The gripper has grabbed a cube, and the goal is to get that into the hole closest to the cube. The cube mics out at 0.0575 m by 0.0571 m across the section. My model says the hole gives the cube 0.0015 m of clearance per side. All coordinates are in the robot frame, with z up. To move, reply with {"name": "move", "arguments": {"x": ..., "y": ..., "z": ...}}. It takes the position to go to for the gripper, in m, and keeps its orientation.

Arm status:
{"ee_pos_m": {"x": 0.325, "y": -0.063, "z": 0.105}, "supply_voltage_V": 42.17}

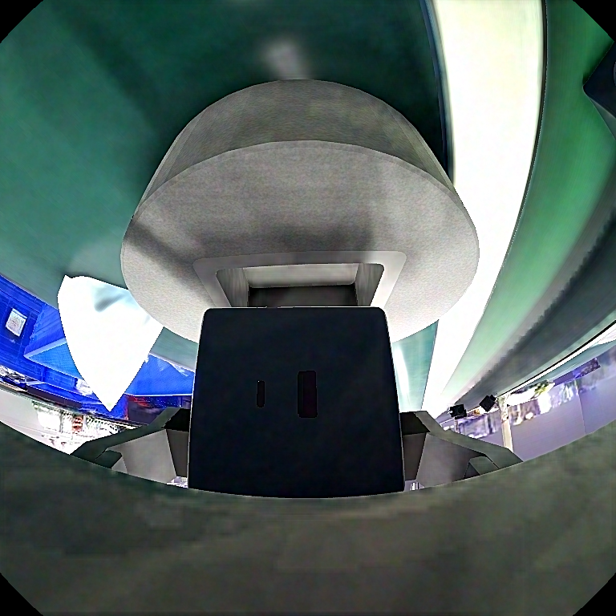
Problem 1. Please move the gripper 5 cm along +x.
{"name": "move", "arguments": {"x": 0.375, "y": -0.063, "z": 0.105}}
